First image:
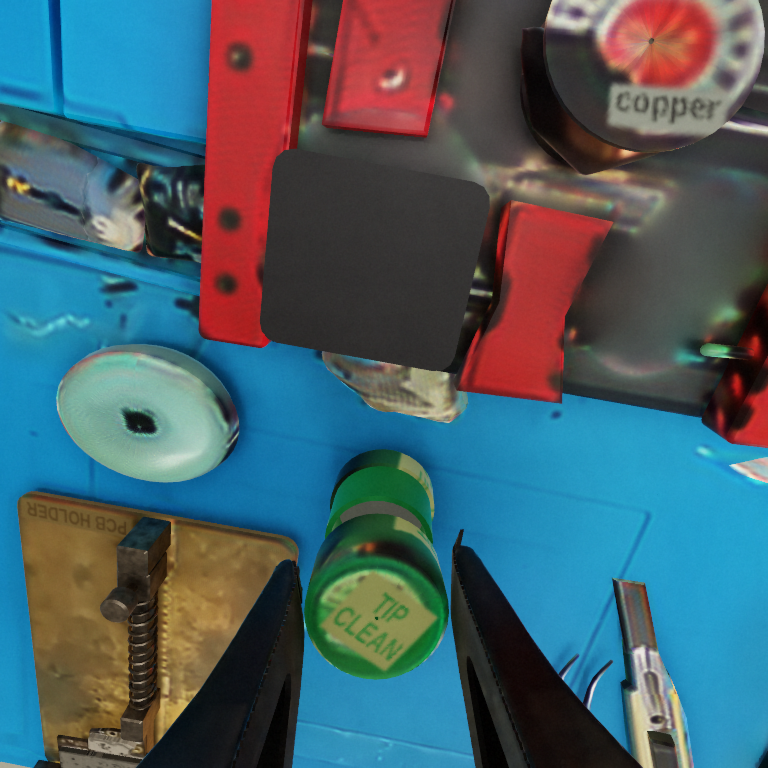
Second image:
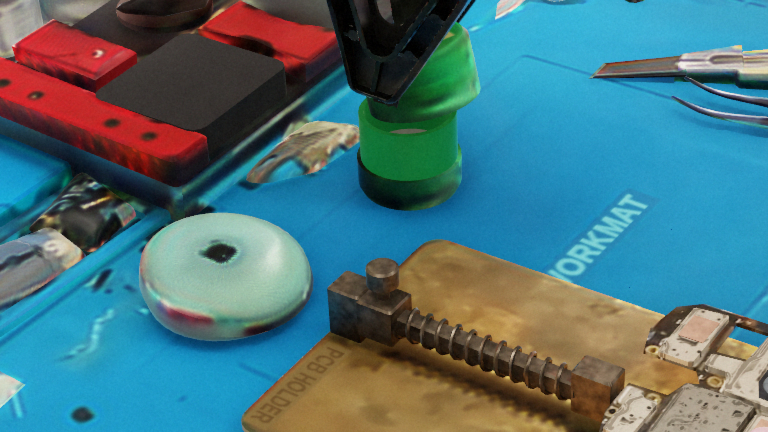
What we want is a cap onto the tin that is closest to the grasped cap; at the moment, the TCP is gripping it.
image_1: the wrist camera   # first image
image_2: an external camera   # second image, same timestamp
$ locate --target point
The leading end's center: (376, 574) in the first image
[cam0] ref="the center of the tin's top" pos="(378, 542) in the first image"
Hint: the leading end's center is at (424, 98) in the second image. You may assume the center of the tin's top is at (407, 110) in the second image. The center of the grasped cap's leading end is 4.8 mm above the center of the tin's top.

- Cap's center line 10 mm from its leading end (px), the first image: (376, 598)
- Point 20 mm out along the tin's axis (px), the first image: (372, 607)
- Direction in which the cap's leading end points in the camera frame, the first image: [-0.02, -0.11, 0.99]
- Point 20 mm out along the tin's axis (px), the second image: (404, 44)
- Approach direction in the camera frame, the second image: [0.04, 0.82, 0.57]
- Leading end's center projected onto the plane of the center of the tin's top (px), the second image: (425, 113)
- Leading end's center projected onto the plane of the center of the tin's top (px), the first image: (378, 560)
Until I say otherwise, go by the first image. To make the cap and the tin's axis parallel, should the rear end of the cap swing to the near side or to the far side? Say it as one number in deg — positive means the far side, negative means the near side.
13
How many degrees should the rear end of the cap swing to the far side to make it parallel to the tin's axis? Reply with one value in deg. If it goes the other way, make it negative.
13
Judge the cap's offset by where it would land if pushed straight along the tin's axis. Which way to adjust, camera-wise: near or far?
Near.
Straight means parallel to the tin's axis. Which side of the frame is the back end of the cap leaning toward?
Right
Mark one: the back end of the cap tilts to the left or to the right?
right
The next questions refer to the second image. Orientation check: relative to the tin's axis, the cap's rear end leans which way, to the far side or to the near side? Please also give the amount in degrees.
9 degrees to the far side
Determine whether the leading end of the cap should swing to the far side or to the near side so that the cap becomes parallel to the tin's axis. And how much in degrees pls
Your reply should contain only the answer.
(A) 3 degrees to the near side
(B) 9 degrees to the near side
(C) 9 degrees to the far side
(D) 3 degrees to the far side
C
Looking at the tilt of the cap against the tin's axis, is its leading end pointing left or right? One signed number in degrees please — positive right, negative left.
10
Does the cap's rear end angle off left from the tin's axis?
Yes
